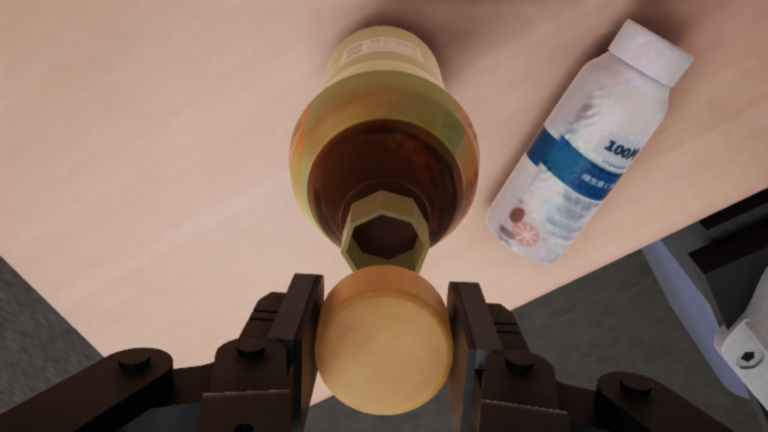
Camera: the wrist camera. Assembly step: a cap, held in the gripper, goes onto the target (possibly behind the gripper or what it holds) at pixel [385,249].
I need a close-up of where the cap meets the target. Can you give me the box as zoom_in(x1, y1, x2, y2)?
zoom_in(230, 122, 540, 432)
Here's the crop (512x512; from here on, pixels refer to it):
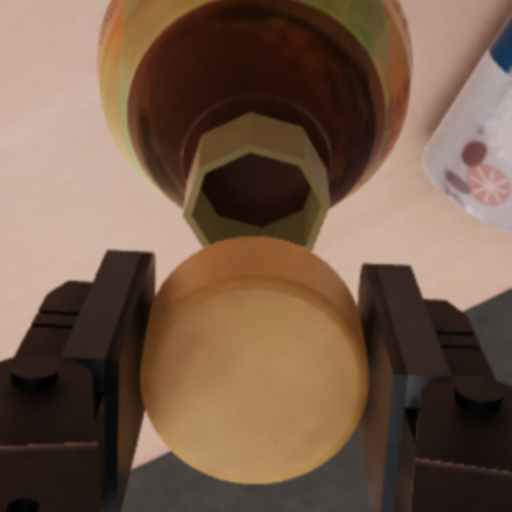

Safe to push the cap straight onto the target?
No. Swing the cap's back end 12° away from the camera, pivoting on its leading end. Then push it straight on.
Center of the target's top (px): (256, 210)
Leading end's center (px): (254, 333)
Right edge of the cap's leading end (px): (360, 334)
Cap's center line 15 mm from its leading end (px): (253, 382)
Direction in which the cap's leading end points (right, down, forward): [0.01, -0.27, 0.96]
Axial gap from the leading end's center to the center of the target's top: 35 mm
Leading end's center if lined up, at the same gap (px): (256, 333)
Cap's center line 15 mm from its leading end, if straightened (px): (253, 402)
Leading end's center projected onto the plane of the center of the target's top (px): (255, 210)
